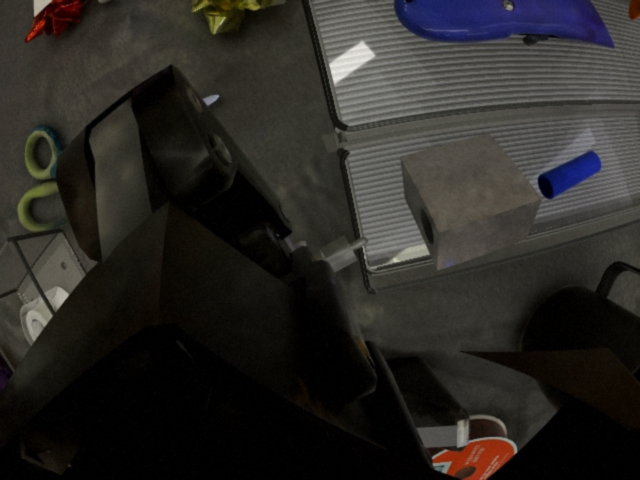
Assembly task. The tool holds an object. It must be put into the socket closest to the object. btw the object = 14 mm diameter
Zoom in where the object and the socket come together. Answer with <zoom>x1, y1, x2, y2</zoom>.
<zoom>290, 120, 480, 310</zoom>
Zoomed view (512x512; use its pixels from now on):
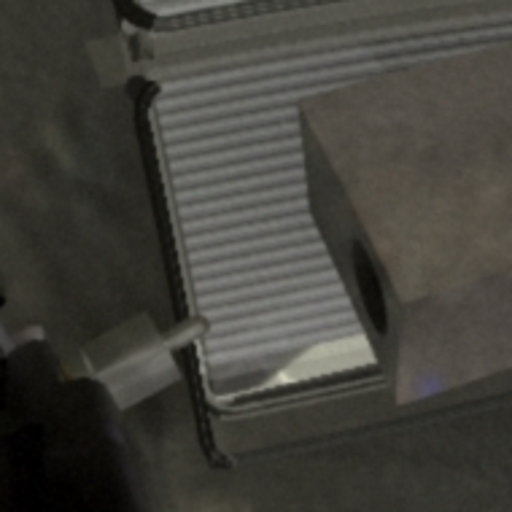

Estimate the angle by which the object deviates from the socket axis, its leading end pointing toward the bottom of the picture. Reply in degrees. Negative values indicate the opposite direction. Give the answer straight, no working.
-11.5

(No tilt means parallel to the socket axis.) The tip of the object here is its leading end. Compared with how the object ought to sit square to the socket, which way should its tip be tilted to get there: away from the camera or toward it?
Toward it

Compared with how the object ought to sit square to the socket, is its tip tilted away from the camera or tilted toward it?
Away from the camera

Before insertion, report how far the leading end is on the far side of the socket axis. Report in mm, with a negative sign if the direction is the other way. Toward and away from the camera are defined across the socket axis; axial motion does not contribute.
-3

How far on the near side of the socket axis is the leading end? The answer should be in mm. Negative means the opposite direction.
3

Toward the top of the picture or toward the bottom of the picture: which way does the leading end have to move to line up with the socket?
Down

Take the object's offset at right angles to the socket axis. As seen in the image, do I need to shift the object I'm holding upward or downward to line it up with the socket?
downward

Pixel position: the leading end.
x=208, y=320

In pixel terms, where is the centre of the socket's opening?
x=369, y=287

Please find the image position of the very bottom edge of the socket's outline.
x=383, y=335

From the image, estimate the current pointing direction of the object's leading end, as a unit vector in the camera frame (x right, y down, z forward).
[0.88, -0.47, -0.04]

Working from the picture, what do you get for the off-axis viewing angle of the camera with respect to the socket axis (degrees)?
77.7

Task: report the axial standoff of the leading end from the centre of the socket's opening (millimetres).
28

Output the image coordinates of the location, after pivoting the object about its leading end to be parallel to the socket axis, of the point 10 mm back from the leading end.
x=149, y=338

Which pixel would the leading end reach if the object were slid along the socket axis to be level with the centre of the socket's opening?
x=368, y=271

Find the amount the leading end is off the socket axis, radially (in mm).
4
